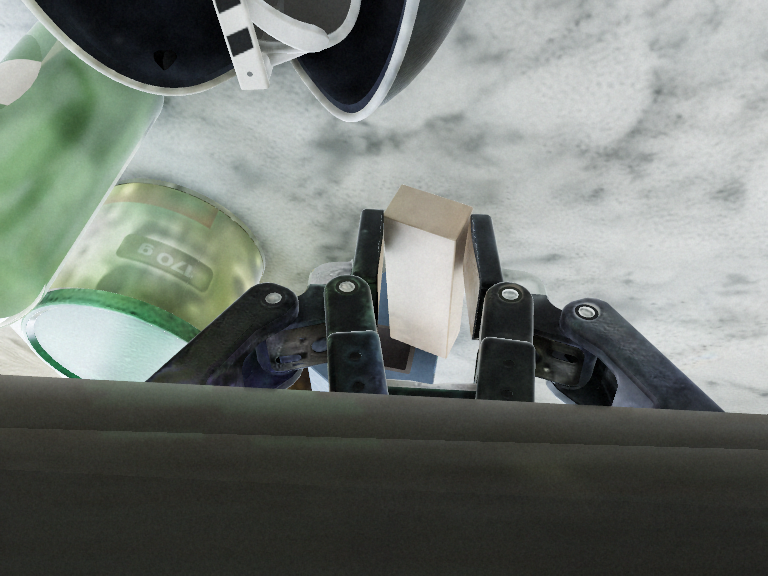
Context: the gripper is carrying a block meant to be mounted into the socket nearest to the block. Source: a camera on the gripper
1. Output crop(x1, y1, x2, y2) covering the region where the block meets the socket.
crop(290, 140, 610, 460)
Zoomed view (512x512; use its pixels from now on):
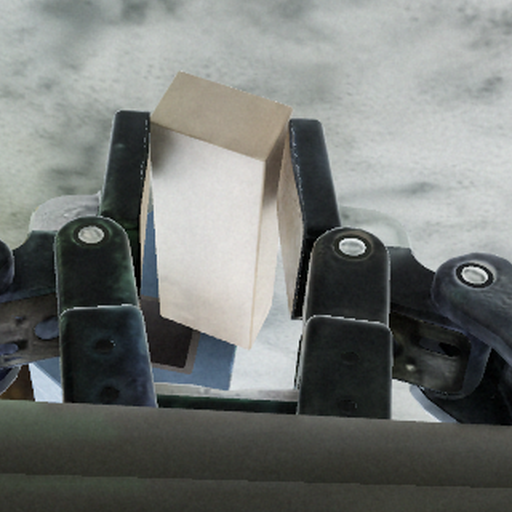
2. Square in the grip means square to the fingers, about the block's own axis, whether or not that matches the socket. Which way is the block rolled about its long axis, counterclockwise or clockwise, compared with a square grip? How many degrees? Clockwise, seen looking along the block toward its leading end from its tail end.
clockwise, 23°
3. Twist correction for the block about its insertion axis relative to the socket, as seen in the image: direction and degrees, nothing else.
counterclockwise 13°
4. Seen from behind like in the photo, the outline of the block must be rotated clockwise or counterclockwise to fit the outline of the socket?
counterclockwise
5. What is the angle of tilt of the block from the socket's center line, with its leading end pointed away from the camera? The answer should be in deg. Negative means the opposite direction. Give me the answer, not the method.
1
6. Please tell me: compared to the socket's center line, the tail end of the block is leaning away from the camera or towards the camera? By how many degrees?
towards, 1°
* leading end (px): (216, 310)
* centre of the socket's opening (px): (138, 328)
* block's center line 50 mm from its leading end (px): (218, 192)
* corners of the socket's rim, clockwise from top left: (95, 290), (197, 309), (184, 368), (78, 347)
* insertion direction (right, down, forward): [-0.01, 0.57, 0.82]
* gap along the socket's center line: 10.6 mm
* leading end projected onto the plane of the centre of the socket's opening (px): (213, 331)
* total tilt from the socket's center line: 3°
